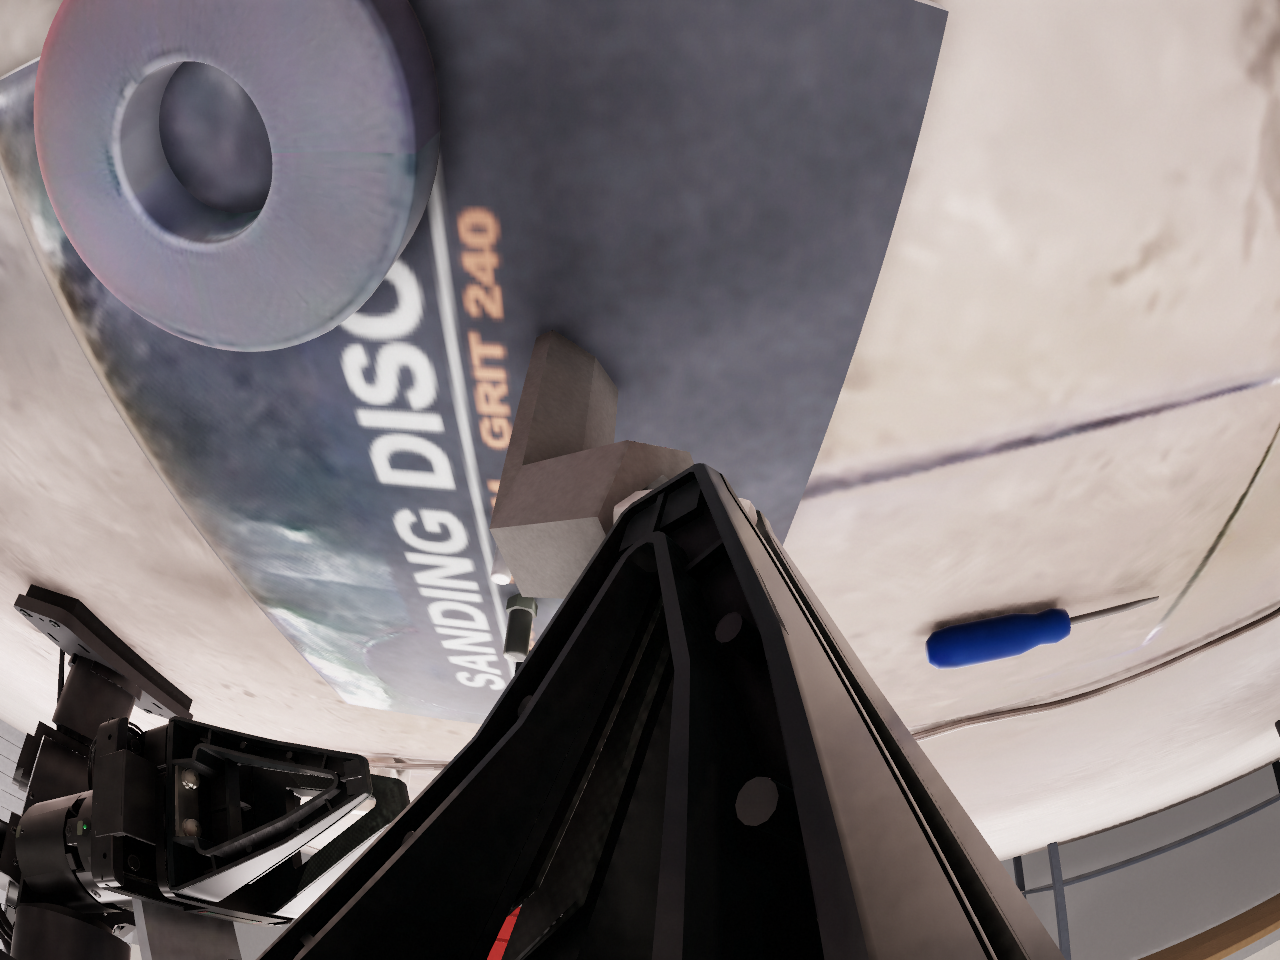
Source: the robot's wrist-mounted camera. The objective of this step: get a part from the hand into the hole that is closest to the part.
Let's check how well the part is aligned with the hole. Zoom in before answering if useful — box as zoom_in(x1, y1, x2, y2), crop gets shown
zoom_in(510, 460, 750, 700)
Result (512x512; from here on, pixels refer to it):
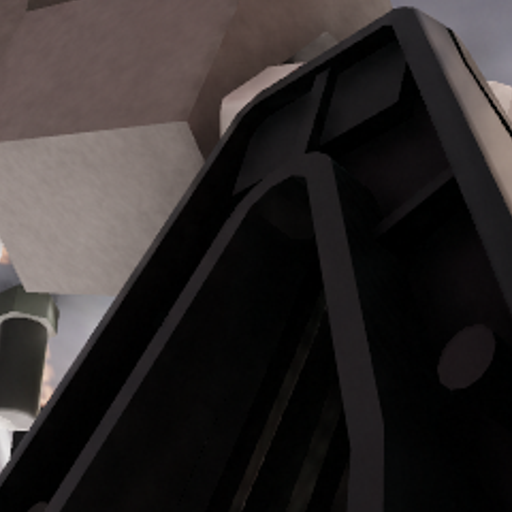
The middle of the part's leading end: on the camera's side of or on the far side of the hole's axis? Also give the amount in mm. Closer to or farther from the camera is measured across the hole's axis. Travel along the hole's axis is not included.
7 mm to the camera's side
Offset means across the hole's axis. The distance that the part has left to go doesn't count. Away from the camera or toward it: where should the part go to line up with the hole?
Away from it
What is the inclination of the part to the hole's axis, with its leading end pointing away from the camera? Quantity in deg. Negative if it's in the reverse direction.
0.8
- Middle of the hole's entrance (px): (327, 130)
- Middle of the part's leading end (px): (262, 142)
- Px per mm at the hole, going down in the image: 14.5
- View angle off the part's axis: 43.9°
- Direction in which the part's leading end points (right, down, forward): [-0.70, 0.10, 0.71]
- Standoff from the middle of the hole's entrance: 0 mm
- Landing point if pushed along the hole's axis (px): (260, 142)
